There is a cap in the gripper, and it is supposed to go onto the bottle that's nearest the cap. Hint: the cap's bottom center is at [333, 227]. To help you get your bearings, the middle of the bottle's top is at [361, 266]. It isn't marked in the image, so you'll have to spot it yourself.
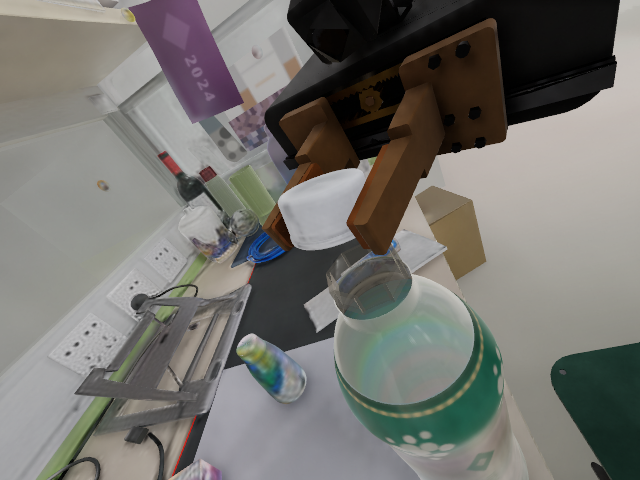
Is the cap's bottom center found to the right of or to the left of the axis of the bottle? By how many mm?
Left, 1.4 mm
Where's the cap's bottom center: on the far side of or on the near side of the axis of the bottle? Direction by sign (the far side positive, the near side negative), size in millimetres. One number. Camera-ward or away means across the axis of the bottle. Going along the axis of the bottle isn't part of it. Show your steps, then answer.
Bottom at [333, 227], bottle at [361, 266]
Gap along the axis ≈ 8.6 mm
Pushed straight on, it lands at [344, 245]
Its miss has a component of 26.4 px to the far side
Scale that way ≈ 1.73 px/mm
Offset = 26.4 / 1.73 = 15.3 mm
=> 15.3
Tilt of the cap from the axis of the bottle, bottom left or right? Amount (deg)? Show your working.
Bottom at [333, 227]
10 mm back along its center line: [324, 201]
If it were straight, that would be at [320, 204]
The difference has a component of 5.2 px right
At about 3.05 px/mm, that's 5.2 / 3.05 = 1.7 mm
Its top leans asin(1.7 / 10) = 10° that way, so its bottom points left
=> Left, 10°
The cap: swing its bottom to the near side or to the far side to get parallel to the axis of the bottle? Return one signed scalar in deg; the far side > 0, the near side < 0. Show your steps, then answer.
If it were straight, the cap would be seen about 62° from end-on
It's seen about 69° from end-on
Its top leans 69 - 62 = 7° to the far side, so its bottom points to the near side
=> 7
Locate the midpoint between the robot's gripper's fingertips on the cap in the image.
[316, 238]
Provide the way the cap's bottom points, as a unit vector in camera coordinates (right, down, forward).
[0.33, 0.86, 0.39]
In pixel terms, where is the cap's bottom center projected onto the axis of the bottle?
[349, 246]
